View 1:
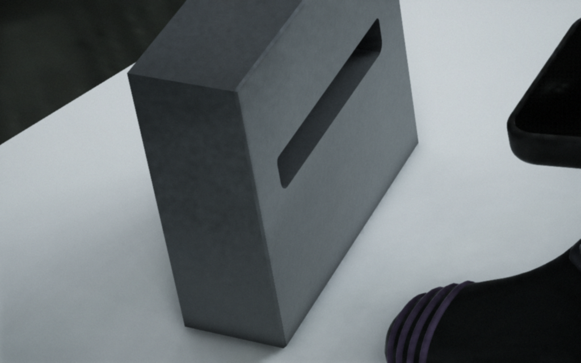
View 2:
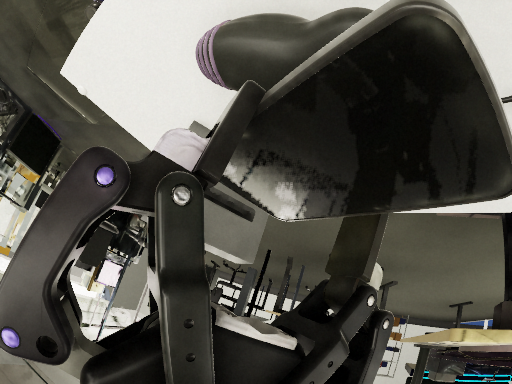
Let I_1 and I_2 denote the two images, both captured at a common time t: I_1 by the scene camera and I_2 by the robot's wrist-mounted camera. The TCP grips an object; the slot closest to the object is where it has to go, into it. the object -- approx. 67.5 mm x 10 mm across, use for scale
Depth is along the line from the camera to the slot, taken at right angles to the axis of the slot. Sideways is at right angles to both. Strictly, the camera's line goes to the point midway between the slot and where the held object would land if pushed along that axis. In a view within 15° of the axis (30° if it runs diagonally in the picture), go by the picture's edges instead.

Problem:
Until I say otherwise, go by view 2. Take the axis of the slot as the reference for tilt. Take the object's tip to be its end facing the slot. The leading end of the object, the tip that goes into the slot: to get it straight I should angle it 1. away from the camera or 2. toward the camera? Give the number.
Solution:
2
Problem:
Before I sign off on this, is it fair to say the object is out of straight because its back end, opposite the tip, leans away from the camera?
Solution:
No
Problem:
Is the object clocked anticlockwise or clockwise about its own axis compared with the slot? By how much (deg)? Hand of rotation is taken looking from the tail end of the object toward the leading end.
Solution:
clockwise, 4 degrees
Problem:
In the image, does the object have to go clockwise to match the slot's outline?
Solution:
No.
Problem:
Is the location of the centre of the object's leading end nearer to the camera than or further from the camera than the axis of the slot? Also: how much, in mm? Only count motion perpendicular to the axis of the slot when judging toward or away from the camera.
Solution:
nearer, 14.8 mm
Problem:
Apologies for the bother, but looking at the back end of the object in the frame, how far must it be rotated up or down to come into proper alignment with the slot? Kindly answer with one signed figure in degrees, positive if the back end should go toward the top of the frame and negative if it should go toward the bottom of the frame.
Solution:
+3°
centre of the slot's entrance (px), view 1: [331, 102]
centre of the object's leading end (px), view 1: [542, 82]
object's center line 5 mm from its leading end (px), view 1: [559, 83]
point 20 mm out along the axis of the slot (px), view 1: [396, 113]
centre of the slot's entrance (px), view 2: [220, 198]
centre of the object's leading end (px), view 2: [242, 188]
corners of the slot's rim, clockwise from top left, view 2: [187, 172], [256, 210], [252, 222], [180, 185]
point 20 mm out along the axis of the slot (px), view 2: [231, 193]
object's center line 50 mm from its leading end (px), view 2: [292, 172]
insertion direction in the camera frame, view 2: [-0.52, 0.21, 0.83]
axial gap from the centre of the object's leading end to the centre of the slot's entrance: 60.9 mm
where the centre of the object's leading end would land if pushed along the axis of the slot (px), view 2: [205, 205]
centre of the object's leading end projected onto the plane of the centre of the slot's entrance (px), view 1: [340, 50]
